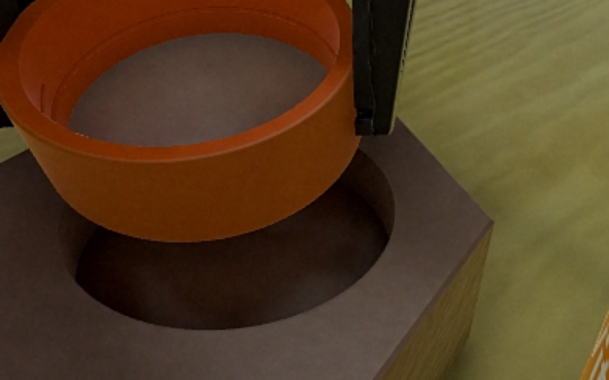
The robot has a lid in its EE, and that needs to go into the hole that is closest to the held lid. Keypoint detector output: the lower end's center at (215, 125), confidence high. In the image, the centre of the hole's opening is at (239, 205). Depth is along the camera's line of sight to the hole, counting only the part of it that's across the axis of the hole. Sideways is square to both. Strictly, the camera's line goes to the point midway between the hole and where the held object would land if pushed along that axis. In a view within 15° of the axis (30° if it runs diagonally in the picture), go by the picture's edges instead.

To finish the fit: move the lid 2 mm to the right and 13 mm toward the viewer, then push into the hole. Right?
Not yet. Swing the lid's back end 7° to the right and 9° away from the viewer, pivoting on its lower end. Then make that move, and push it straight in.
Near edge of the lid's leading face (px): (230, 241)
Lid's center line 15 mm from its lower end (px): (193, 56)
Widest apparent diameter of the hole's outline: 338 px
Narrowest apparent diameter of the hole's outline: 211 px
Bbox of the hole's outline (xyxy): [59, 117, 395, 330]
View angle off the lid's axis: 46°
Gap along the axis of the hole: 7 mm
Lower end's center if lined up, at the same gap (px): (235, 173)
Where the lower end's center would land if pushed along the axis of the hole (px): (218, 157)
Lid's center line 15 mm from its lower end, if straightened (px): (205, 47)
